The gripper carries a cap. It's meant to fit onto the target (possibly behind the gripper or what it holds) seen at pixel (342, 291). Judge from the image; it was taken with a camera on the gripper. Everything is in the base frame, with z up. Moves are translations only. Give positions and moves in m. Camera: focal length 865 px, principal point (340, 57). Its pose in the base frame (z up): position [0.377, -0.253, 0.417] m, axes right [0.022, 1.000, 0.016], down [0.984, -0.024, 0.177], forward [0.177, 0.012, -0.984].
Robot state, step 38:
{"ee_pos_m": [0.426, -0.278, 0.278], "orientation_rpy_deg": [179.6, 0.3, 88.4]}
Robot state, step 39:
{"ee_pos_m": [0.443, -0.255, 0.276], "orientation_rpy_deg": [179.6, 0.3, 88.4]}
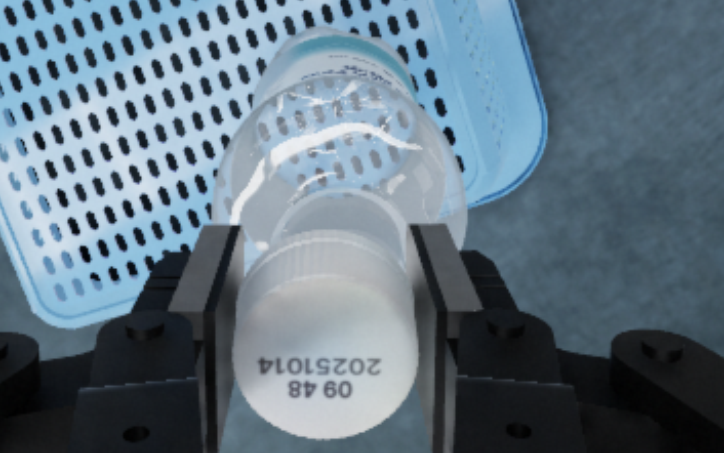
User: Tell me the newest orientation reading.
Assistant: [179.6, 0.3, 88.4]
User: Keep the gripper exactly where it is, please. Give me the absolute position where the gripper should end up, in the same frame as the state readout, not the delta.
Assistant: [0.443, -0.255, 0.276]
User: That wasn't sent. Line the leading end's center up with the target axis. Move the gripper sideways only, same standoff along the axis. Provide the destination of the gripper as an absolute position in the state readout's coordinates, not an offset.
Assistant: [0.446, -0.252, 0.276]
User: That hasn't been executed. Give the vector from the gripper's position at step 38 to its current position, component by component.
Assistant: [0.017, 0.023, -0.002]
